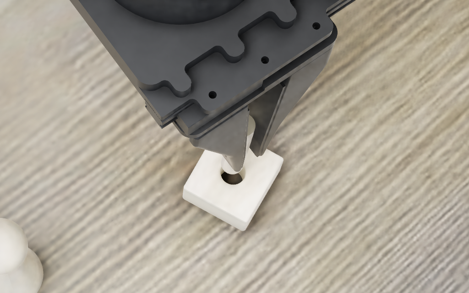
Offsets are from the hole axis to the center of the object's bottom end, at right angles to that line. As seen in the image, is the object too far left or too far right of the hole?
Too far left
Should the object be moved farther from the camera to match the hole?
No
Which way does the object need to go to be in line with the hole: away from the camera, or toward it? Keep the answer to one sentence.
It needs to go toward the camera.
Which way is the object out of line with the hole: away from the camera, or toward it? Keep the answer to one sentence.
It is out of line away from the camera.
